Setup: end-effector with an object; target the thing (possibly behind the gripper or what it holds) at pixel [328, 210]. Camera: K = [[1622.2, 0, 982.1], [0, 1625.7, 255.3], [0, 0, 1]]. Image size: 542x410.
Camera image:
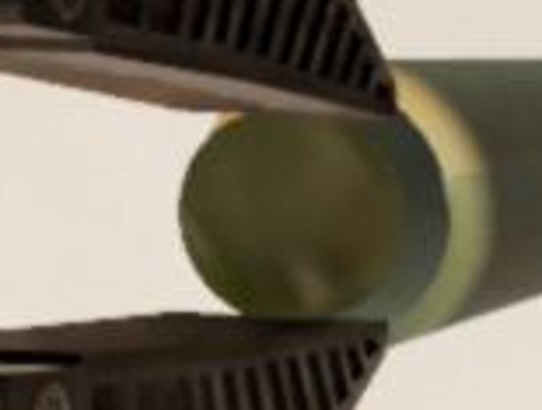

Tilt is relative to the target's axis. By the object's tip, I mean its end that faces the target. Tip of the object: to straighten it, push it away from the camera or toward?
Toward
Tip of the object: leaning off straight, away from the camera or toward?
Away
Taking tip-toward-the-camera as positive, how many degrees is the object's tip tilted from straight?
-4 degrees
